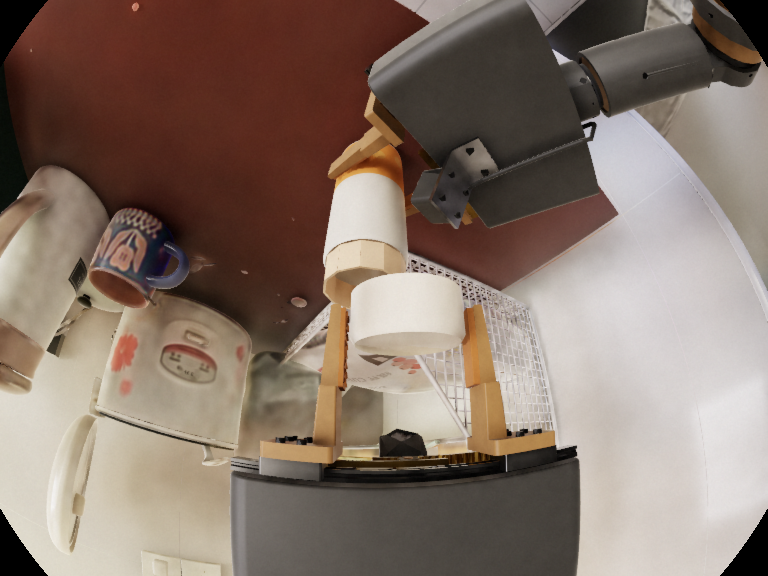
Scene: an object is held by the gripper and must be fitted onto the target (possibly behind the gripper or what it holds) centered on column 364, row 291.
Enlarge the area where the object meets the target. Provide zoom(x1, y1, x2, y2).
zoom(270, 110, 570, 410)
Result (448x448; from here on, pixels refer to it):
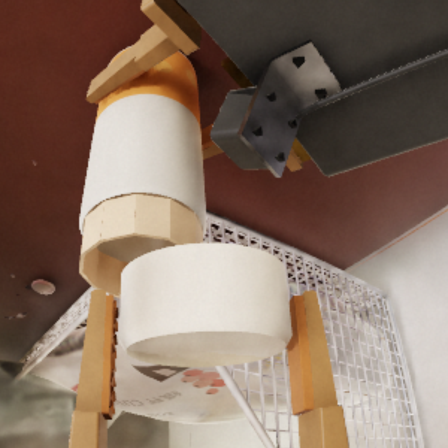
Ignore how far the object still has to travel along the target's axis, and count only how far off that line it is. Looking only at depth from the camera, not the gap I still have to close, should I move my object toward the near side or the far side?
Toward the far side.
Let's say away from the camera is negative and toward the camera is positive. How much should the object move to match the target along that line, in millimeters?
-23.9 mm
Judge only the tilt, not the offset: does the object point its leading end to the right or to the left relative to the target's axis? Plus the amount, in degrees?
1° left
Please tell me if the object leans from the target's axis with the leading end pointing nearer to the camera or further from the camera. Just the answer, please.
Nearer
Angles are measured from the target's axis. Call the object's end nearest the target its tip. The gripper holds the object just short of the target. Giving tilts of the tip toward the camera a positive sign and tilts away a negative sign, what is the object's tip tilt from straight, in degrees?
+9°
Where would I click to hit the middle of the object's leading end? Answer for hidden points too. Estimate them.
[203, 279]
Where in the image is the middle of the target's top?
[140, 271]
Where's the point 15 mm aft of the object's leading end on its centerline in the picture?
[205, 325]
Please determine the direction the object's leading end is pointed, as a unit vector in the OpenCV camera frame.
[-0.01, -0.92, 0.40]
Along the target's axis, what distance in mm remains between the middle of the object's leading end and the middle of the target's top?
17.7 mm
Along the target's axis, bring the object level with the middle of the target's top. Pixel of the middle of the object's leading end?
[201, 233]
